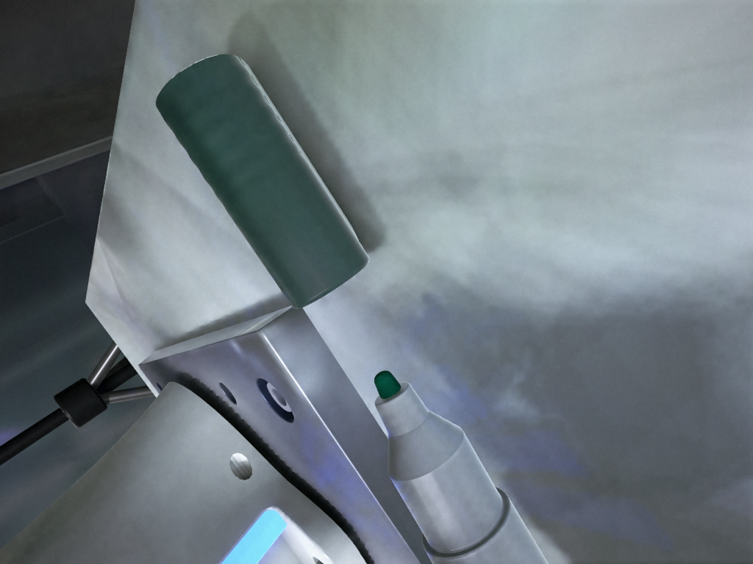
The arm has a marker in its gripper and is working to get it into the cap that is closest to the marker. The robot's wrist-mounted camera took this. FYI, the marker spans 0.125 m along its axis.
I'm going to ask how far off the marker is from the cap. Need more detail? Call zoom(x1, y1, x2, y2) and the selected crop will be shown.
zoom(180, 240, 480, 540)
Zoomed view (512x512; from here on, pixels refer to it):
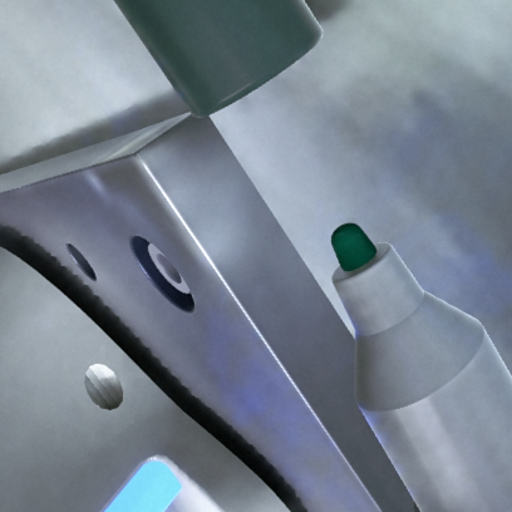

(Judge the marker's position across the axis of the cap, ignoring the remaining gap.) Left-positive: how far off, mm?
2 mm

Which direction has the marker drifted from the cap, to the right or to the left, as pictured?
It has drifted to the left.

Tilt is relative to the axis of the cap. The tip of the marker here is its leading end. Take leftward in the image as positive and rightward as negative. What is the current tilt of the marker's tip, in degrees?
-4°

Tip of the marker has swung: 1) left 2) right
2

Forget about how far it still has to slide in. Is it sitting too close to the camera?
Yes

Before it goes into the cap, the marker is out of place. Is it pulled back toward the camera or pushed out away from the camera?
Pulled back

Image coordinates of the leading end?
(340, 226)

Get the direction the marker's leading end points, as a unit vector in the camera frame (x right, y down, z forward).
[-0.49, -0.87, -0.07]

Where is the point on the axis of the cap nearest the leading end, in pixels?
(338, 193)

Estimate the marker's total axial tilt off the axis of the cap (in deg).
6
